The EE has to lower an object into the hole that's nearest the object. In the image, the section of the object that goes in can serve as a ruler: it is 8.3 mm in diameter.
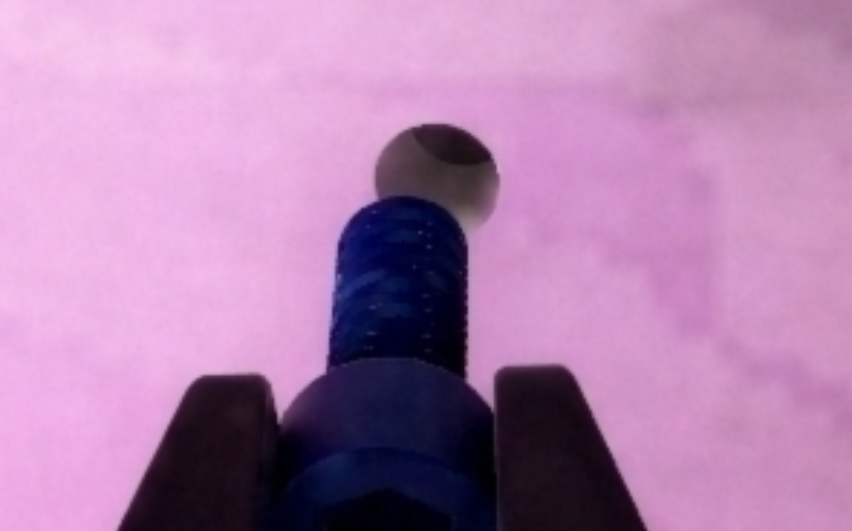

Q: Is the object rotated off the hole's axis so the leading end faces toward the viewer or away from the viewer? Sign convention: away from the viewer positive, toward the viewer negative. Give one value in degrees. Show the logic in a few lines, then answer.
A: Leading end at (402, 246)
20 mm back along its center line: (389, 441)
If it were straight, that would be at (345, 400)
The difference has a component of 26.7 px away from the viewer
At about 15.32 px/mm, that's 26.7 / 15.32 = 1.7 mm
Its rear end leans asin(1.7 / 20) = 5° that way, so its leading end points toward the viewer
=> -5
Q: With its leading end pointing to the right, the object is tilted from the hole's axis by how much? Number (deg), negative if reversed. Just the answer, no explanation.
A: -9
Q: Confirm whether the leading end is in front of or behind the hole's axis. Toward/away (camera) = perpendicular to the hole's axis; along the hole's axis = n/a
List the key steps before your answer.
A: Leading end at (402, 246), hole at (437, 183)
Gap along the axis ≈ 16.9 mm
Pushed straight in, it lands at (440, 146)
Its miss has a component of 35.6 px toward the viewer
Scale that way ≈ 12.72 px/mm
Offset = 35.6 / 12.72 = 2.8 mm
=> In front
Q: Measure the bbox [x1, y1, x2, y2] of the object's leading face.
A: [338, 190, 468, 299]
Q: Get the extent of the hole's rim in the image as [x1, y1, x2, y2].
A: [376, 125, 499, 239]
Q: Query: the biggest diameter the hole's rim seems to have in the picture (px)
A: 125
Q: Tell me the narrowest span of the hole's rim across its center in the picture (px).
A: 111
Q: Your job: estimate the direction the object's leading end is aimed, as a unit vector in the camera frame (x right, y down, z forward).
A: [0.03, -0.58, 0.81]
